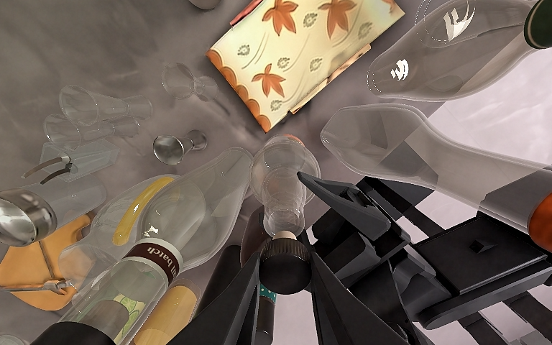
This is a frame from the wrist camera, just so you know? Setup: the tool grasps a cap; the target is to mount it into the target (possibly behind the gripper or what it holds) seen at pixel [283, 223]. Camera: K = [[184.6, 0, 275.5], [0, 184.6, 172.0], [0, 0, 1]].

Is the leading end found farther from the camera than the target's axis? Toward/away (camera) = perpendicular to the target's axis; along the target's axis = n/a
yes
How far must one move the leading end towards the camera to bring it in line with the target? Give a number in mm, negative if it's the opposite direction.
2.1
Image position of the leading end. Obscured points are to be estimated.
(284, 239)
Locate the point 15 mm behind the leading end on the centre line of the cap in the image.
(284, 257)
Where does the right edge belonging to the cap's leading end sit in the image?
(296, 239)
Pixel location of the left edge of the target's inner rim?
(267, 223)
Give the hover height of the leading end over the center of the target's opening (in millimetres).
14.7
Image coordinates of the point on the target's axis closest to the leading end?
(283, 236)
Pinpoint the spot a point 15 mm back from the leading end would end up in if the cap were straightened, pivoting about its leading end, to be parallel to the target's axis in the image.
(284, 257)
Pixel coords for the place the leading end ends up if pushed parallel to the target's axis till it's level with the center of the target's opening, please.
(284, 226)
